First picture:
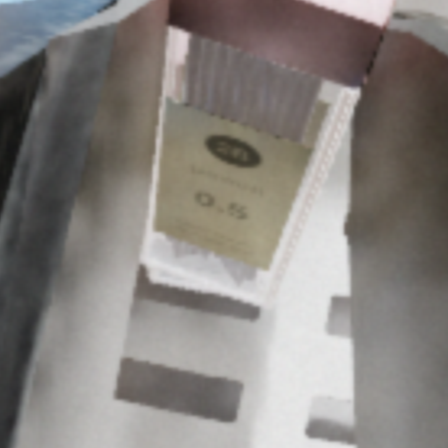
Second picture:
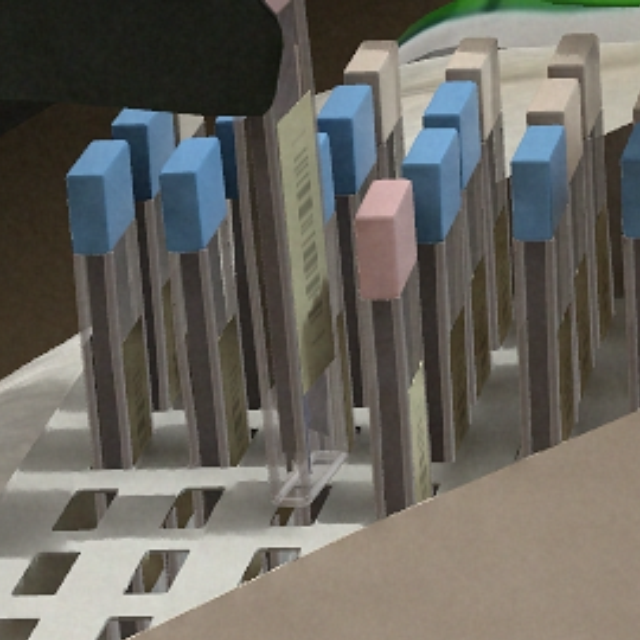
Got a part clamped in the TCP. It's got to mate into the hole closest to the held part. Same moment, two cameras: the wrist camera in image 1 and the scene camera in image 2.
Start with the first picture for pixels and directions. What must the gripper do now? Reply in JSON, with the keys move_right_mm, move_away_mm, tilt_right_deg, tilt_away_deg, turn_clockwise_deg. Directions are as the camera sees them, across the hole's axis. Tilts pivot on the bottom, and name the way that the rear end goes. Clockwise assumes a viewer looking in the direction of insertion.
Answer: {"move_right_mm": -1.8, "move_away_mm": -1.6, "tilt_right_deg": -3, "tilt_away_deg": 1, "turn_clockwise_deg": -8}
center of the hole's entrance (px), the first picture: x=194, y=288
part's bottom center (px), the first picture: x=209, y=269
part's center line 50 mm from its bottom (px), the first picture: x=248, y=99
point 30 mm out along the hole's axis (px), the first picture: x=196, y=200
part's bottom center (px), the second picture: x=311, y=482
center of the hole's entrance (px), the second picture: x=300, y=505
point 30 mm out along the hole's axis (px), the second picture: x=284, y=279
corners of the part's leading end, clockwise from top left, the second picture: x=311, y=457, x=351, y=457, x=311, y=508, x=270, y=507
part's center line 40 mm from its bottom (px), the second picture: x=282, y=183
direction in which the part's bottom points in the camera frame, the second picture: [0.10, 0.94, 0.34]
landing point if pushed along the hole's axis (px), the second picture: x=313, y=509
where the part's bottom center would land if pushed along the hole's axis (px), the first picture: x=209, y=278
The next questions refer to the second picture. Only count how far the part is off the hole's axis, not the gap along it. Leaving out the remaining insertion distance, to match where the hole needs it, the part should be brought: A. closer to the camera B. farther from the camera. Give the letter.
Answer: B
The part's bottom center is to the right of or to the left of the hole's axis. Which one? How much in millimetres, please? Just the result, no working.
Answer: right, 1.6 mm
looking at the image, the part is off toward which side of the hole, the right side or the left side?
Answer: the right side
